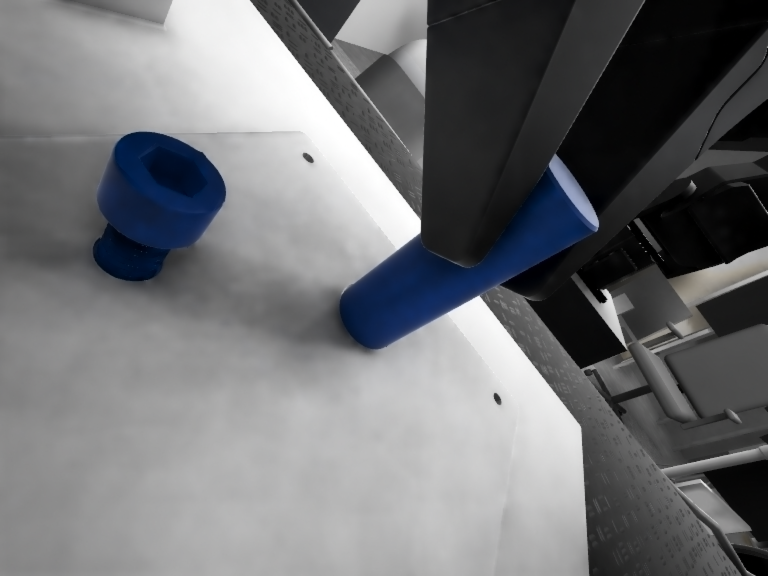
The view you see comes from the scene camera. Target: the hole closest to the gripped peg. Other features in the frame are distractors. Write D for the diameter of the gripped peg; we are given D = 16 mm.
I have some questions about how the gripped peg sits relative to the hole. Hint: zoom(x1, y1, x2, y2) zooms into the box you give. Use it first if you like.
zoom(200, 90, 580, 470)
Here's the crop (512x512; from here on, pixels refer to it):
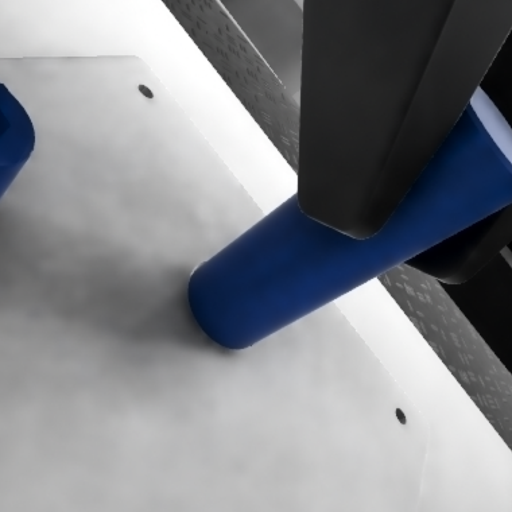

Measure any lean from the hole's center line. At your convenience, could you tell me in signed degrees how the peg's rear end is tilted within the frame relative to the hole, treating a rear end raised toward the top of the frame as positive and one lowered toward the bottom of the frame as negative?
-2°

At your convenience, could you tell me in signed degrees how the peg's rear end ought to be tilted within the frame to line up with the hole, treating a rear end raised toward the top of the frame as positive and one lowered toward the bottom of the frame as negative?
+2°

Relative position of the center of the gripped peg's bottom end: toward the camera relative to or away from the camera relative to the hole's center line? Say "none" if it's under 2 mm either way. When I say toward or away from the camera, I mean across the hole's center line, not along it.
toward

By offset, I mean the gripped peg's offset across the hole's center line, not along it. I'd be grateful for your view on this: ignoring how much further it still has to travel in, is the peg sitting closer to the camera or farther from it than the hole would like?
closer

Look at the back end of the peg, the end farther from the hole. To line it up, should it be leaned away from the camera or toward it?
Away

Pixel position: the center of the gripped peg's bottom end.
(224, 306)

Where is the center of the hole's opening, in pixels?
(228, 302)

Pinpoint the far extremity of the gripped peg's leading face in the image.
(248, 289)

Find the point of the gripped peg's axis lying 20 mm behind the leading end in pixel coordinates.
(309, 251)

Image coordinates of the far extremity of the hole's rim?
(250, 287)

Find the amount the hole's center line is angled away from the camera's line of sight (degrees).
53 deg

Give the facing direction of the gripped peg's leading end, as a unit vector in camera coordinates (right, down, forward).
[-0.65, 0.45, 0.61]

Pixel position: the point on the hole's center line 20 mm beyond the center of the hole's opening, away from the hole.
(311, 244)

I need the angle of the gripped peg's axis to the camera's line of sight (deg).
48 deg

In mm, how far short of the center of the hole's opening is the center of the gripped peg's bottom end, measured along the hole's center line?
2 mm

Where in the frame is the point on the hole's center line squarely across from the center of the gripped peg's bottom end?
(234, 298)

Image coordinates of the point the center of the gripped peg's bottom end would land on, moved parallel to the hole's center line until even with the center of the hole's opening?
(218, 310)
